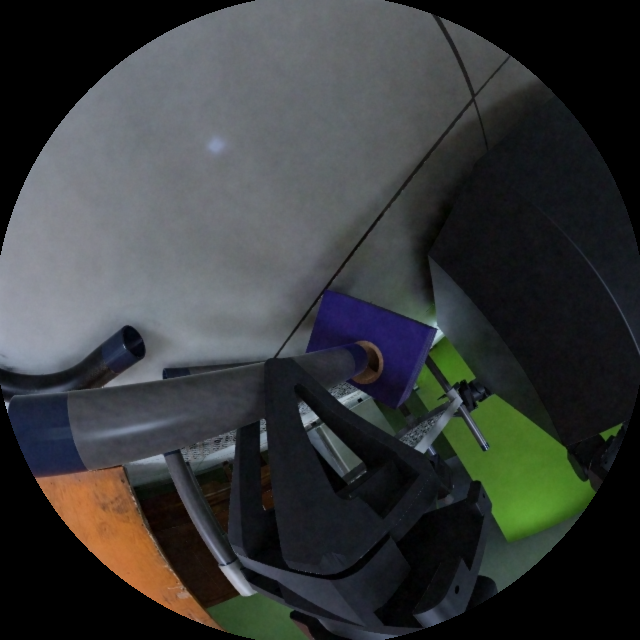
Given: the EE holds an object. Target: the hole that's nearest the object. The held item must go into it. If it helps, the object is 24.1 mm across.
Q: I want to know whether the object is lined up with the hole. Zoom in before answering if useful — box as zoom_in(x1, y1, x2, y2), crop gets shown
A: zoom_in(300, 300, 410, 410)
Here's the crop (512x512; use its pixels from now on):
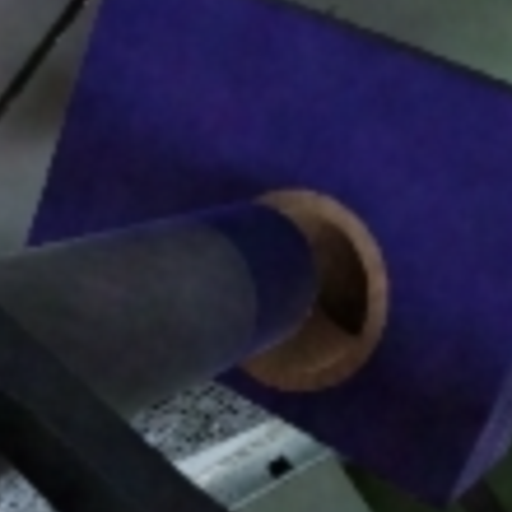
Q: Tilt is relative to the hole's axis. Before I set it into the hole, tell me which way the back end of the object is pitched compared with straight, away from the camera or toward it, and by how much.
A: Toward the camera by 2°
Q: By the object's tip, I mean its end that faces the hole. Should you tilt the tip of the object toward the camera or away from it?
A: toward
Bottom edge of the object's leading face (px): (269, 345)
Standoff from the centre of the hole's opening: 13 mm
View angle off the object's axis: 29°
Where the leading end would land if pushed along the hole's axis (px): (286, 266)
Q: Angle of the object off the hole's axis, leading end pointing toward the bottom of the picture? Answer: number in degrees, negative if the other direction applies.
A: -4
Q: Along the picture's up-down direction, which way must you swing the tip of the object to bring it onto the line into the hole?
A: Downward
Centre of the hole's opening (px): (293, 291)
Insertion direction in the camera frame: [0.62, 0.04, 0.79]
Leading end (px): (251, 274)
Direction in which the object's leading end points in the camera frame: [0.58, -0.02, 0.82]
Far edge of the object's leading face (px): (190, 289)
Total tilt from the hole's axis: 4°
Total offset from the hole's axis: 4 mm
